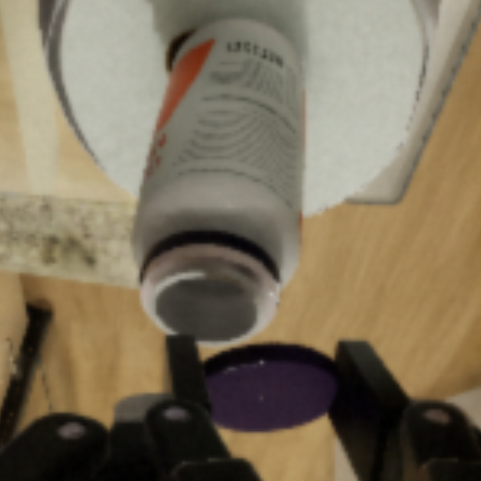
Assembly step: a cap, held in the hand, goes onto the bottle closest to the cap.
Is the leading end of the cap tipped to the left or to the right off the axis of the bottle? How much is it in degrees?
8 degrees left
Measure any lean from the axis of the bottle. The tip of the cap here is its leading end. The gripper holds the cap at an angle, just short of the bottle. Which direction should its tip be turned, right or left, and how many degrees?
Right, 8 degrees
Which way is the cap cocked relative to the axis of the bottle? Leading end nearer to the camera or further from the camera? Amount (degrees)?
4 degrees nearer
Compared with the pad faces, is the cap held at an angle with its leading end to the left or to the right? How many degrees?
Can't tell exactly from this view: somewhere between 21 degrees left and 18 degrees right. A closer look or another angle would help.
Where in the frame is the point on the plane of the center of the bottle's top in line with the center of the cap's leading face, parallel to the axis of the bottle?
(268, 313)
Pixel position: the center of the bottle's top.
(206, 312)
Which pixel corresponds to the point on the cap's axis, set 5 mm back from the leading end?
(264, 400)
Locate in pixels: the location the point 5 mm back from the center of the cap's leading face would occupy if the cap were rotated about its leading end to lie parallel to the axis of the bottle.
(262, 400)
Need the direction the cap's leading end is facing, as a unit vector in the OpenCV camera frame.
[-0.02, -0.88, 0.48]
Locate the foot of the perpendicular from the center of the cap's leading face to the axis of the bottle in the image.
(196, 381)
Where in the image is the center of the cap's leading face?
(263, 383)
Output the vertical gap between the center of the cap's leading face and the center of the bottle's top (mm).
22
